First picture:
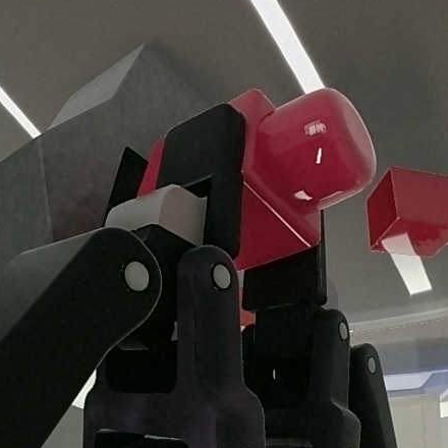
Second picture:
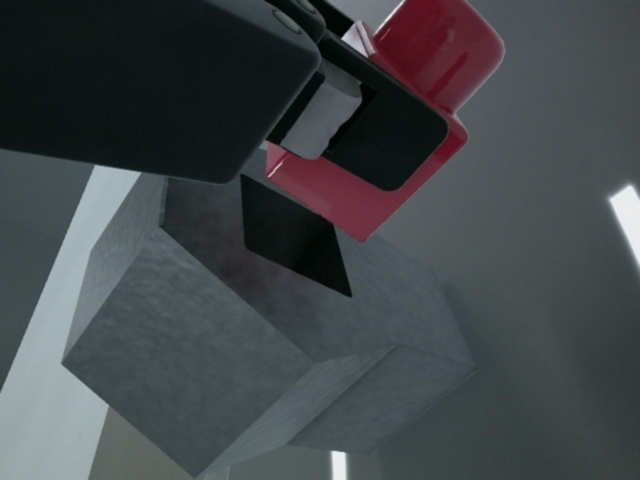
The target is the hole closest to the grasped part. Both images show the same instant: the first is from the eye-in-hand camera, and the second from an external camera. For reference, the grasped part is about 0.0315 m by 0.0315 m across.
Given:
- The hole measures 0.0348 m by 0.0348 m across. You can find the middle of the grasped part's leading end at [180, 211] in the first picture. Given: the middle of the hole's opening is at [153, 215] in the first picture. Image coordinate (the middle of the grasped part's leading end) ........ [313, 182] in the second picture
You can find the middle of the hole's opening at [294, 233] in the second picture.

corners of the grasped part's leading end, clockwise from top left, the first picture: [155, 141], [221, 201], [206, 283], [126, 223]
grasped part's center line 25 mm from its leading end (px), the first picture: [249, 181]
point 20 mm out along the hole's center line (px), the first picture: [200, 198]
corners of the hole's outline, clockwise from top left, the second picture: [239, 172], [332, 222], [353, 299], [244, 248]
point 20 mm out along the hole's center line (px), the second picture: [338, 182]
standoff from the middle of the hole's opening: 15 mm
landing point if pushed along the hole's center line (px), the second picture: [280, 221]
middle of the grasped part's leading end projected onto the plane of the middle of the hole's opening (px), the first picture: [145, 224]

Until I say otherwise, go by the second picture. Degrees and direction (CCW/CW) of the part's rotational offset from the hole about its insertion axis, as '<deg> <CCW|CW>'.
7 CW

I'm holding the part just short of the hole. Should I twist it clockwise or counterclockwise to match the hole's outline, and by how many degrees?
Counterclockwise, 7 degrees.

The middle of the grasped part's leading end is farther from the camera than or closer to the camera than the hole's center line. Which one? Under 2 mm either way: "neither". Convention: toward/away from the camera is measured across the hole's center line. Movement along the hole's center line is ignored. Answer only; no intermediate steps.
neither

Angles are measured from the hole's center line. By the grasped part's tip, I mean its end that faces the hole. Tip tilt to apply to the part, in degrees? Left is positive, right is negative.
-3°

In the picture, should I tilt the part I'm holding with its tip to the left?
No

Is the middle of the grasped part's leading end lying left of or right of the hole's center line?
left

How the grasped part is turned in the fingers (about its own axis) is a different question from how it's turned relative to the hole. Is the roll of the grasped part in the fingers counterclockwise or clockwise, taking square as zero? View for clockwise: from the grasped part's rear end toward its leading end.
clockwise

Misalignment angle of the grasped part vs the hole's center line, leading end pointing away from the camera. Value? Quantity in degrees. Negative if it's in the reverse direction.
-1

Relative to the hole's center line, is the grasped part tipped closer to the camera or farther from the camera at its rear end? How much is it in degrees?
1 degree farther
